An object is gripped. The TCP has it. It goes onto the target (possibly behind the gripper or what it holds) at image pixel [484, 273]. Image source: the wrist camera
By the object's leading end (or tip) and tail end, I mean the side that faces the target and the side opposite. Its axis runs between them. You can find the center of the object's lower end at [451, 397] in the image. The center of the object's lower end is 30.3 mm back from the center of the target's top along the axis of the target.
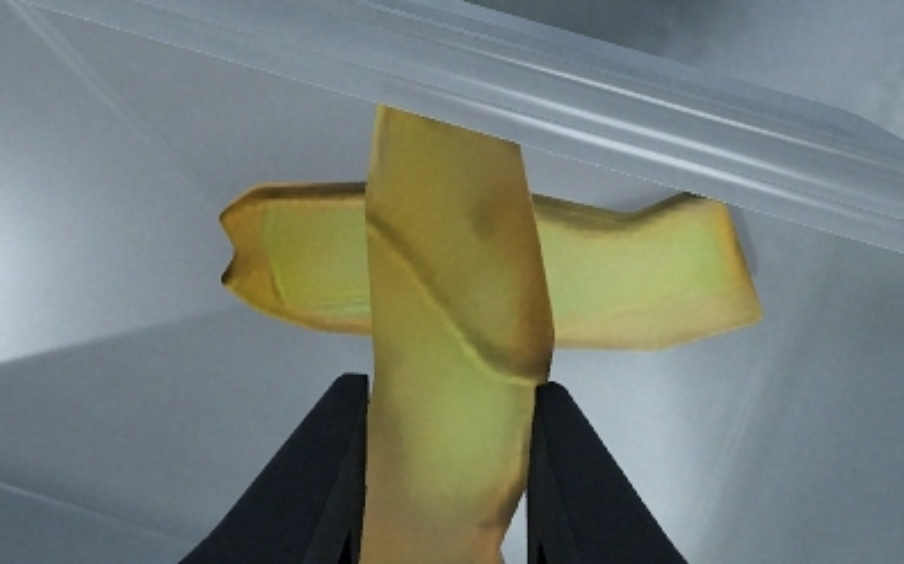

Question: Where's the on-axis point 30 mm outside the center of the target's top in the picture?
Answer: [456, 410]

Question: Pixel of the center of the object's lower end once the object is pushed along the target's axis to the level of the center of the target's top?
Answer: [480, 260]

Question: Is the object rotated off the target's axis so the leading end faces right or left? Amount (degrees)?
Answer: left, 7°

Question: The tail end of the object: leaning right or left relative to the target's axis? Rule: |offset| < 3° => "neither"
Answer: right

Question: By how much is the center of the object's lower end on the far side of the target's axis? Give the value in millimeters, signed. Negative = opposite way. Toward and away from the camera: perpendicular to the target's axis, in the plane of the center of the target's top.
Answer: -2

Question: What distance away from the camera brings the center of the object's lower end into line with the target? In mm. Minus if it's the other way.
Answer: +2

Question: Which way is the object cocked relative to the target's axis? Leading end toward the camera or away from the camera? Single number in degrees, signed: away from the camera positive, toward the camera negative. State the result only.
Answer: -6

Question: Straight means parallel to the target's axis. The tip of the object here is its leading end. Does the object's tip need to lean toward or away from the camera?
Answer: It needs to lean away from the camera.
